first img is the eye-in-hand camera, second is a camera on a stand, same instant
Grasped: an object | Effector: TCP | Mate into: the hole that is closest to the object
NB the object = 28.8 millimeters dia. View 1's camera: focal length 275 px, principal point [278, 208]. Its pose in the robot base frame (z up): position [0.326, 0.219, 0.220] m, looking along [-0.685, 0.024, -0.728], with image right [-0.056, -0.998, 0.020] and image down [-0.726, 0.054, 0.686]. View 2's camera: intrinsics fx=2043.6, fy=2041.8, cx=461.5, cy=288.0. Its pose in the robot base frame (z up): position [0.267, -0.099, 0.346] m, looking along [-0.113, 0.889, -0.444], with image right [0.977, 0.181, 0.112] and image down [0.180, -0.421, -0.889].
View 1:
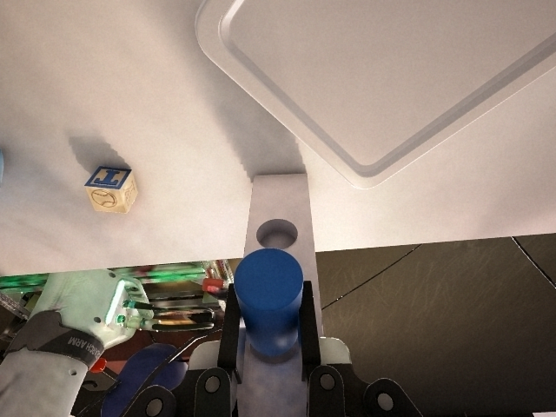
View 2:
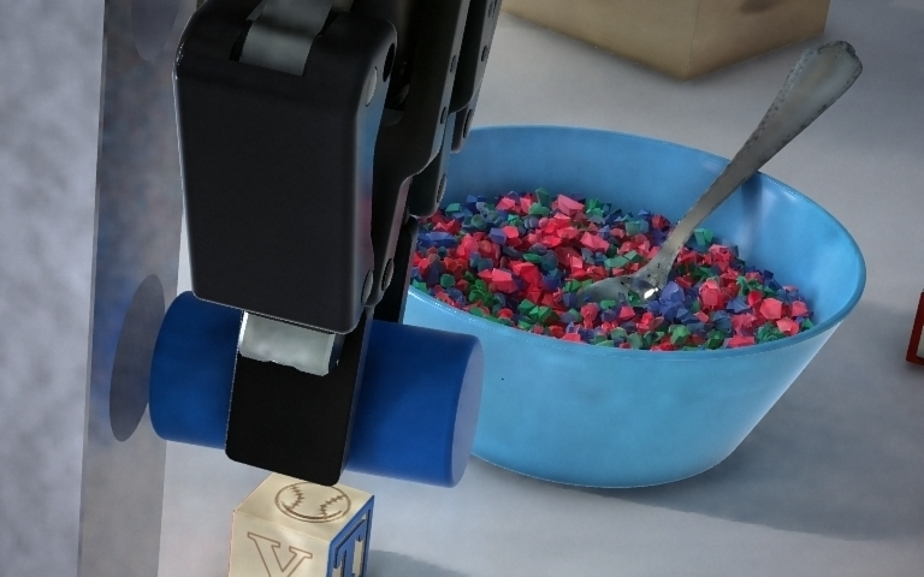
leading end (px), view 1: [272, 328]
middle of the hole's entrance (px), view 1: [274, 333]
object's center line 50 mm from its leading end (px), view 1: [269, 284]
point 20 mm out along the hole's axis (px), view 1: [272, 318]
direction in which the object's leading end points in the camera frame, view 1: [0.02, 0.69, 0.72]
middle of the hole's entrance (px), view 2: [138, 358]
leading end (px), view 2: [172, 364]
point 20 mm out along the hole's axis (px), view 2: [239, 377]
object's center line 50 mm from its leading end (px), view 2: [428, 406]
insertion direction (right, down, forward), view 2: [-0.98, -0.18, 0.11]
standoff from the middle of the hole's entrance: 6.7 mm
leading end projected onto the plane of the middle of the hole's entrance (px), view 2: [138, 357]
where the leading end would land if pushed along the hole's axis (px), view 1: [273, 333]
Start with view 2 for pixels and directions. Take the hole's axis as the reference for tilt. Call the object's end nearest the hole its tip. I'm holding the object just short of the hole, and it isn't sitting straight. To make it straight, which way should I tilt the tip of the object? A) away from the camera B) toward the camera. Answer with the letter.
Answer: B
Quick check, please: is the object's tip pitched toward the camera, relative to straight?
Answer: No
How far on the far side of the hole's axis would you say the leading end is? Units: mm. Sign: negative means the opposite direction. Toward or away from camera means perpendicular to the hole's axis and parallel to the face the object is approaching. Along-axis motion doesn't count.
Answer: 0.5
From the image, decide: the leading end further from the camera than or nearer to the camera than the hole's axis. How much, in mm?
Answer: further, 0.5 mm
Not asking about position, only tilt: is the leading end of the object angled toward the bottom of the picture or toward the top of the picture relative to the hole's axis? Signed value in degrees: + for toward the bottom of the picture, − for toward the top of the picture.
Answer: 1.5
